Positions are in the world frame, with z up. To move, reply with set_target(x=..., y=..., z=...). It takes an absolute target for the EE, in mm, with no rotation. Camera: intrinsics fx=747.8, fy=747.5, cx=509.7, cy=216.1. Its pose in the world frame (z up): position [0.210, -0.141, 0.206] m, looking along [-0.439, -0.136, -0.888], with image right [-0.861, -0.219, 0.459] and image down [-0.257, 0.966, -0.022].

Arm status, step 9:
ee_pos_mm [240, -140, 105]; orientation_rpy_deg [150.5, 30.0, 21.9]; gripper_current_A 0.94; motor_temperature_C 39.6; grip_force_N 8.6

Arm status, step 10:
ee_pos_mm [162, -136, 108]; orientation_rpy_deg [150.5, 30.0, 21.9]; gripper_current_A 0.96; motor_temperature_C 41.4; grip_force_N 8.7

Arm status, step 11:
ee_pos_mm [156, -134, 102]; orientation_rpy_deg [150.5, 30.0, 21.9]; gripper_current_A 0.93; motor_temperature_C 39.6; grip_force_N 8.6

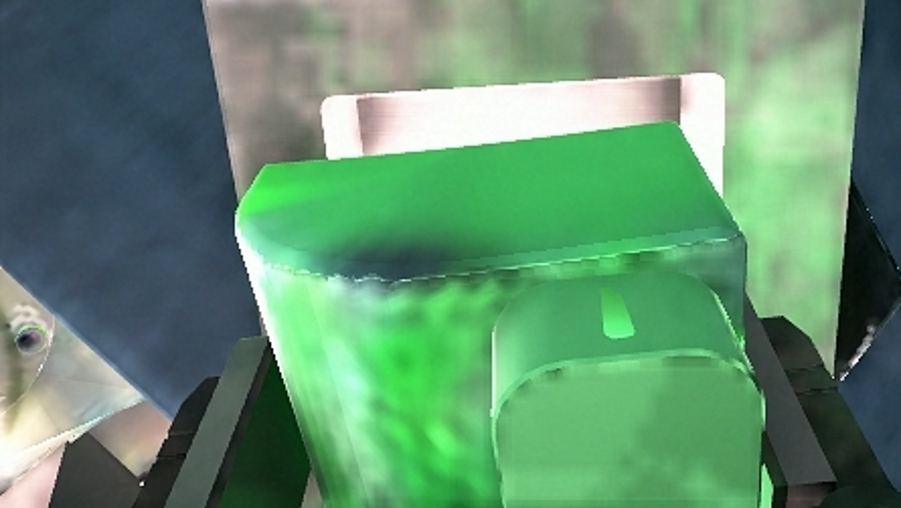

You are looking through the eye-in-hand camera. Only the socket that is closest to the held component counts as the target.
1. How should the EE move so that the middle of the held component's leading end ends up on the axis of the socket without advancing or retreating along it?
set_target(x=152, y=-139, z=106)
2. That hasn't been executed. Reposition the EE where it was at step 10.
set_target(x=162, y=-136, z=108)
